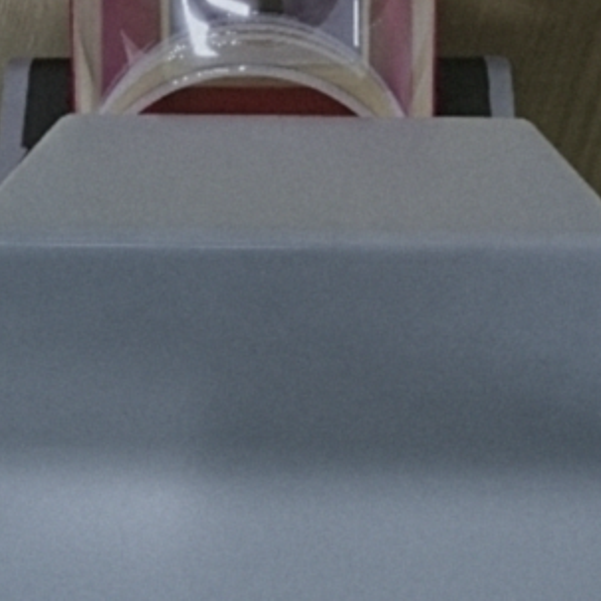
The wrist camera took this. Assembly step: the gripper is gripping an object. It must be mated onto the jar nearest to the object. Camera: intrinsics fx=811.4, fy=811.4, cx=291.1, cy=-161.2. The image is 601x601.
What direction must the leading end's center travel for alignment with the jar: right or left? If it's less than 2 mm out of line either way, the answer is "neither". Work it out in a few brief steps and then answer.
Leading end at (293, 359), jar at (247, 245)
Gap along the axis ≈ 3.4 mm
Pushed straight on, it lands at (293, 338)
Its miss has a component of 47.8 px right
Scale that way ≈ 8.52 px/mm
Offset = 47.8 / 8.52 = 5.6 mm
Final answer: Left
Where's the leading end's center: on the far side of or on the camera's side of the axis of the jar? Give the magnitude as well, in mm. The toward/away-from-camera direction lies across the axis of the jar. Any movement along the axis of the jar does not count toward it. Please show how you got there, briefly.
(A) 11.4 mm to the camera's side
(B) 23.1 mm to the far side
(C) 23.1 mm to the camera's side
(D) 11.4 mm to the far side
Leading end at (293, 359), jar at (247, 245)
Gap along the axis ≈ 3.4 mm
Pushed straight on, it lands at (293, 338)
Its miss has a component of 92.3 px away from the camera
Scale that way ≈ 8.07 px/mm
Offset = 92.3 / 8.07 = 11.4 mm
Final answer: D
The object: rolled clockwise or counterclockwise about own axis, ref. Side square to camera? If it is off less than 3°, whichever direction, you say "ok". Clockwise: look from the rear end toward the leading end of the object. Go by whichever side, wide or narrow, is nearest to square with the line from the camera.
ok
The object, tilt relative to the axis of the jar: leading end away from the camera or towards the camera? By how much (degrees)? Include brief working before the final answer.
If it were straight, the object would be seen about 38° from end-on
It's seen about 32° from end-on
Its rear end leans 38 - 32 = 6° towards the camera, so its leading end points away from the camera
Final answer: Away, 6°
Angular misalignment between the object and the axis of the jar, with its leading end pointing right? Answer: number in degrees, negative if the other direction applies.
+1
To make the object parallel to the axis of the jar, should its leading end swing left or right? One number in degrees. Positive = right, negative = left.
-1
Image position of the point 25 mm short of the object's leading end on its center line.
(294, 548)
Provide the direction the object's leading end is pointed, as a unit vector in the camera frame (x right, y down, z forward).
[0.00, 0.01, 1.00]
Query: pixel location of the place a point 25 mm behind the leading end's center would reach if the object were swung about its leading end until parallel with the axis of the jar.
(298, 577)
